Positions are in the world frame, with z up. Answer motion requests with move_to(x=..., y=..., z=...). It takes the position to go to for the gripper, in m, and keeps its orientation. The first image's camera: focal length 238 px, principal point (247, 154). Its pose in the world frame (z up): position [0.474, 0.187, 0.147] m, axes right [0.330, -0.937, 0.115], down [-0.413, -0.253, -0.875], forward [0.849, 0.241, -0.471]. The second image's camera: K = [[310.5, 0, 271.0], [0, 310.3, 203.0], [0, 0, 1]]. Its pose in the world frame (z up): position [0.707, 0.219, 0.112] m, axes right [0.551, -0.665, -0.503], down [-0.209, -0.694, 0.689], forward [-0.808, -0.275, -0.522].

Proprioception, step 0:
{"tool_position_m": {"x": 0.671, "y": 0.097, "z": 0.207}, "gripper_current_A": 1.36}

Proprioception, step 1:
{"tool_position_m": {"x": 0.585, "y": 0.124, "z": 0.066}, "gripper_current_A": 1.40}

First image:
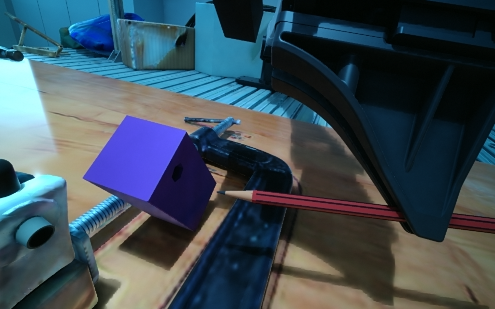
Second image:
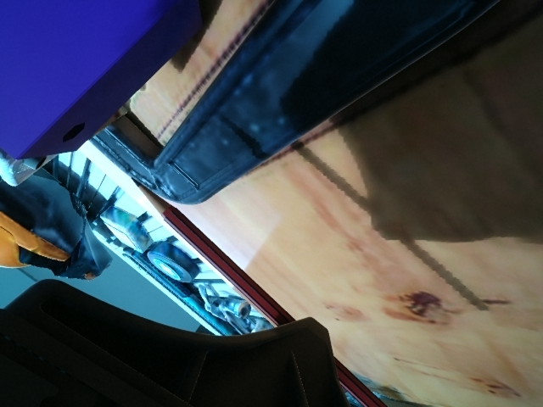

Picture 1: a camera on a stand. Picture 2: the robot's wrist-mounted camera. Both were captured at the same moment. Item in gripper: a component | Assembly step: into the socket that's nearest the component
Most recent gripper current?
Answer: 1.40 A

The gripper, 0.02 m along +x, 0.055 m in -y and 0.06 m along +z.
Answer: move_to(x=0.605, y=0.069, z=0.126)
